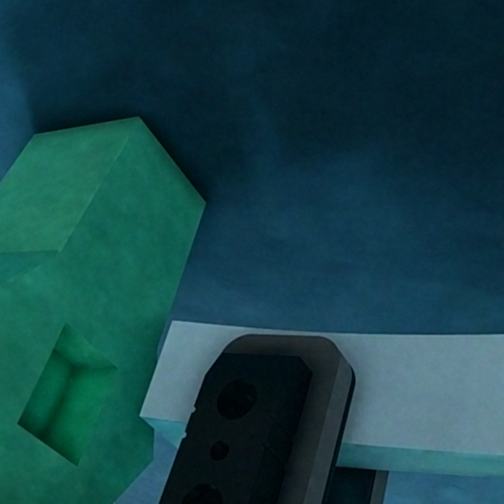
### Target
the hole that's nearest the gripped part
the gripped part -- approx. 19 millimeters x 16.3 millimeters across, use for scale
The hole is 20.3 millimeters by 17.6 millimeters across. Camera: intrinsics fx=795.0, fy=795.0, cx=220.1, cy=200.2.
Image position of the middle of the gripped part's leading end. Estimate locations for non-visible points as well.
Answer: (179, 387)
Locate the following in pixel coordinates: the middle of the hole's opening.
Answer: (71, 394)
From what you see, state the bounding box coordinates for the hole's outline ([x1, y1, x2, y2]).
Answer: [17, 322, 118, 466]
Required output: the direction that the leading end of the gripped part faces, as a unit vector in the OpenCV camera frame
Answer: [-0.85, 0.10, 0.52]
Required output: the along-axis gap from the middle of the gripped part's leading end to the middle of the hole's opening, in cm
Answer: 1.65 cm
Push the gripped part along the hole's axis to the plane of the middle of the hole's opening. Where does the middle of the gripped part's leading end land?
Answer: (112, 383)
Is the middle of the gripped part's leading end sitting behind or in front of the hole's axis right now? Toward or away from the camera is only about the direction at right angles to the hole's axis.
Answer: Behind
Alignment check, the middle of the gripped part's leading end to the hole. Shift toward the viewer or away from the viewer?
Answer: Toward
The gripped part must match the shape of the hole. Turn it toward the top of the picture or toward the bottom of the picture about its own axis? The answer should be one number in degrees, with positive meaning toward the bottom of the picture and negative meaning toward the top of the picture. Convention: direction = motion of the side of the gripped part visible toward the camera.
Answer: -0.4
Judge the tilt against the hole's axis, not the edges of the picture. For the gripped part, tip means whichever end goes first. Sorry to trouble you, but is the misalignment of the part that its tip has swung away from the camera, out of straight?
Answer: No
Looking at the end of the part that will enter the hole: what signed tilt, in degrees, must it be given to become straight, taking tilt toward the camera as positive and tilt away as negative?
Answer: -1.9°
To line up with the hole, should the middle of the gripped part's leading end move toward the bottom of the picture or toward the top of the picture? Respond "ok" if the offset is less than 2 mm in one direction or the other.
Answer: Down
